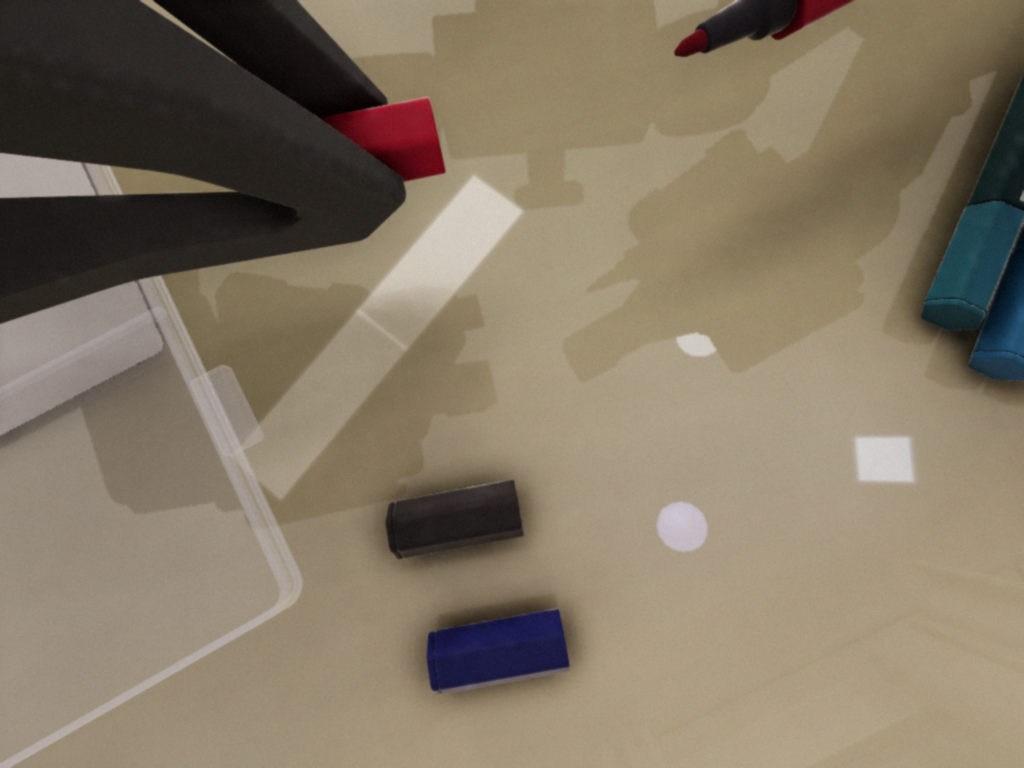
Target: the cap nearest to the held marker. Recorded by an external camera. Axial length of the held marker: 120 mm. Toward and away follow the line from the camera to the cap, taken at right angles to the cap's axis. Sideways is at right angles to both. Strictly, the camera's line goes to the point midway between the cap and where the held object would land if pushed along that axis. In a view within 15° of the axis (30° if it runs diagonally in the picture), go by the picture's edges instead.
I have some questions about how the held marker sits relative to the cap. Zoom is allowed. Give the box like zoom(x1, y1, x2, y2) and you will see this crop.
zoom(400, 0, 1000, 600)
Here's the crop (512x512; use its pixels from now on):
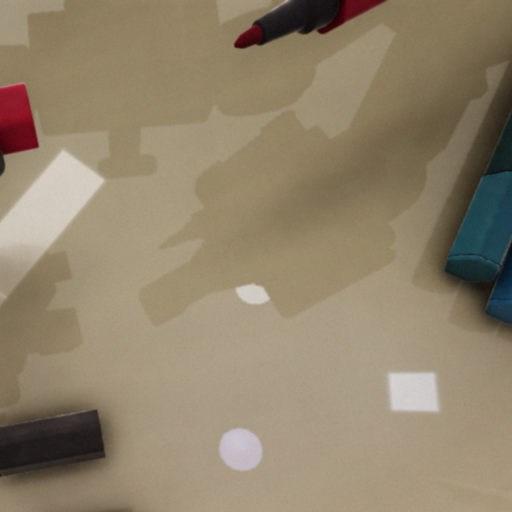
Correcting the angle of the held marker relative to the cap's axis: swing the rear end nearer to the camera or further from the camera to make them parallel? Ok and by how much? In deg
Nearer, 9°
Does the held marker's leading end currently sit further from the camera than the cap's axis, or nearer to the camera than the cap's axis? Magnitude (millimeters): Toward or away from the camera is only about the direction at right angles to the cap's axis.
Unclear from this view: probably between 14.0 mm nearer and 10.0 mm further. I'd look again from closer, or from another side.
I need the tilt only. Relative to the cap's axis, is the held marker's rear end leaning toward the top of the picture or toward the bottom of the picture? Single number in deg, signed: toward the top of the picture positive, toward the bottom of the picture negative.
14
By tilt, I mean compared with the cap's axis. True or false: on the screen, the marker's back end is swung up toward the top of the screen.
True
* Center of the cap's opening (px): [32, 115]
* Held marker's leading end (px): [234, 45]
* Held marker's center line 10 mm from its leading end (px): [284, 19]
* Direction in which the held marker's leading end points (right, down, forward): [-0.87, 0.49, -0.07]
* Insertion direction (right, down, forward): [-0.97, 0.22, -0.05]
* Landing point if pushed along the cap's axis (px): [26, 86]
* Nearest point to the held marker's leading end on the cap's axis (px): [222, 77]
